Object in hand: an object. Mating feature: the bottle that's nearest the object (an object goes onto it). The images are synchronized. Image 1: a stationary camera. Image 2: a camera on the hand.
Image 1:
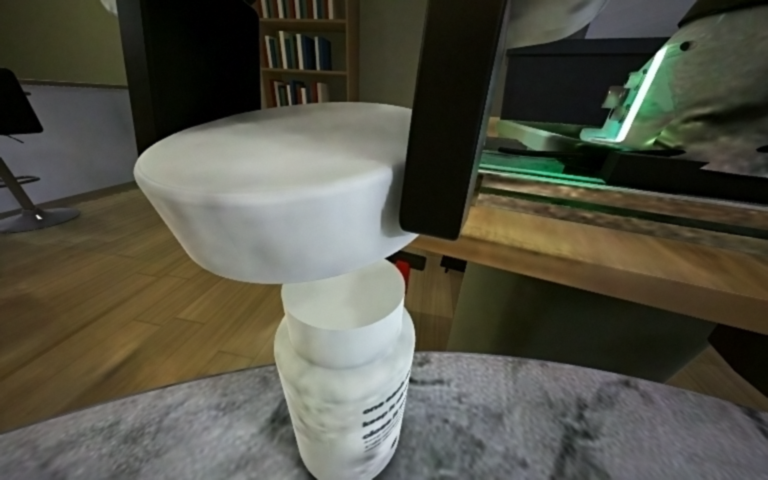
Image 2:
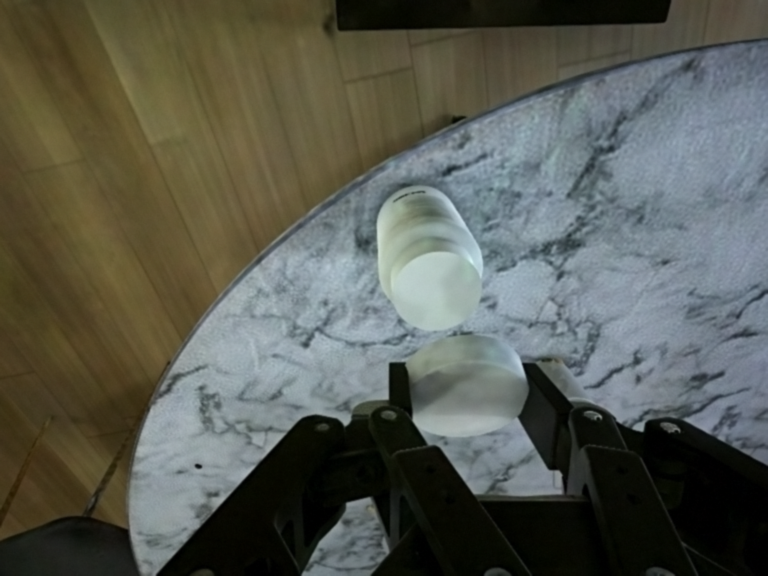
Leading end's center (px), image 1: (319, 196)
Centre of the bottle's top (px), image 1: (345, 281)
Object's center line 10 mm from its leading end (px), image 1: (307, 145)
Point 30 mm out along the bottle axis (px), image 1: (342, 196)
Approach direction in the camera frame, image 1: [-0.05, 0.87, 0.49]
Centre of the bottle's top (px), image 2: (437, 293)
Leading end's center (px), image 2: (460, 375)
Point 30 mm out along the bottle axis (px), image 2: (448, 330)
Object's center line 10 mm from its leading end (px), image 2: (465, 397)
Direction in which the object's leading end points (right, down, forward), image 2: [-0.01, -0.63, 0.78]
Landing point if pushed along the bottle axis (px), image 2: (445, 325)
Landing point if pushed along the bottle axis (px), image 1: (329, 322)

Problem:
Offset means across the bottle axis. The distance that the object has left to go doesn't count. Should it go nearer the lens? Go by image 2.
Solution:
Yes

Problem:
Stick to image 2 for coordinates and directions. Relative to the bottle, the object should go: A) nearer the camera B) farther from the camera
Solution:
A

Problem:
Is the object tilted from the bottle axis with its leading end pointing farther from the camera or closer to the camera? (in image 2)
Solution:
Closer

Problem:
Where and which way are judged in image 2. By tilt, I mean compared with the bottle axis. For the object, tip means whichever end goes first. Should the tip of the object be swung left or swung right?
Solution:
It should be swung left.

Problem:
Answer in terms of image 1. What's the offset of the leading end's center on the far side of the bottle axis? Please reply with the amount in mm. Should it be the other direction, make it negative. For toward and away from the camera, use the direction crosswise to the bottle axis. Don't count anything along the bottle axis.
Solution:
-17

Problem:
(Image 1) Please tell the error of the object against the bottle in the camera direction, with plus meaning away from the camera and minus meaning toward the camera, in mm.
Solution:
-17 mm
